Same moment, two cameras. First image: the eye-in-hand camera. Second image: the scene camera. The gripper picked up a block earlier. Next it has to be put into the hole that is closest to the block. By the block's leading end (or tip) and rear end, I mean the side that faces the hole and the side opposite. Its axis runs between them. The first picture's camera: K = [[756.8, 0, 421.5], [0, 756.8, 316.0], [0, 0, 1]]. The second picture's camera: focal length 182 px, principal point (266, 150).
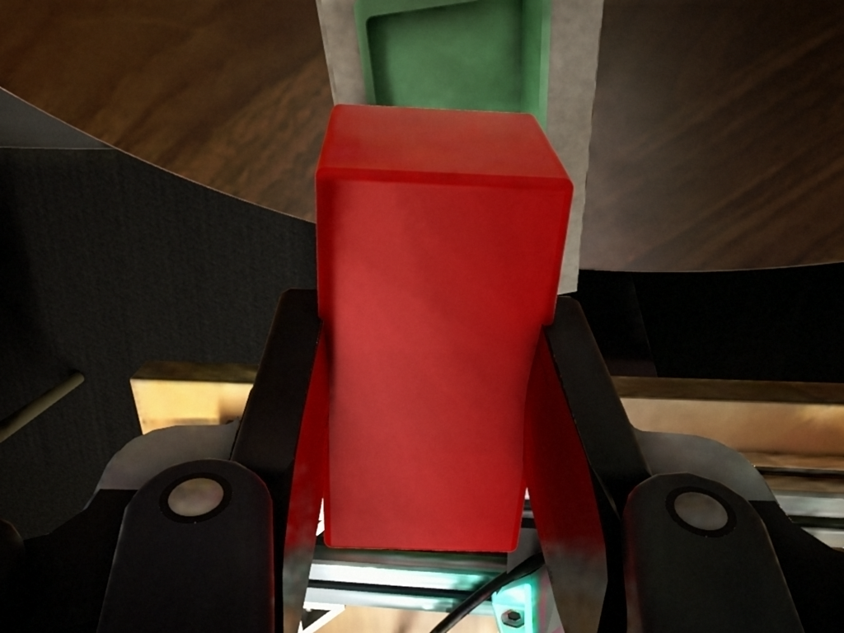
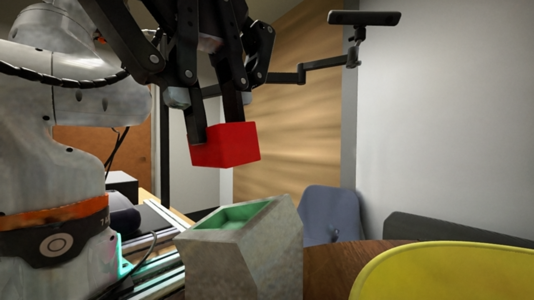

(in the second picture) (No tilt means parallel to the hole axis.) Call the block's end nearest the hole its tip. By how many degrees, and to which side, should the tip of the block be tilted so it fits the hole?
15° to the right

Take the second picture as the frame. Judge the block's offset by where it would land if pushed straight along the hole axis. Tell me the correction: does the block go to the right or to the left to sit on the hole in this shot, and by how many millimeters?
To the left, 13 millimeters

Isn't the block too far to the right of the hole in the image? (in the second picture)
Yes

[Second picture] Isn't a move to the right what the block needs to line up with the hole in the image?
No

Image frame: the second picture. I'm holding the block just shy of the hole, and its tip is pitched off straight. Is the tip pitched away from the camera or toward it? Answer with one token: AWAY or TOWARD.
AWAY

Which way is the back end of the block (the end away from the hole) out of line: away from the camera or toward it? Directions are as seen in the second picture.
Toward it

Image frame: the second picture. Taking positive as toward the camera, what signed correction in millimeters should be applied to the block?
+7 mm

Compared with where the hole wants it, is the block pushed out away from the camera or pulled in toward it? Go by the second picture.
Pushed out

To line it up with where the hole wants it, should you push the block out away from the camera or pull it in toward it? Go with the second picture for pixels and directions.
Pull in
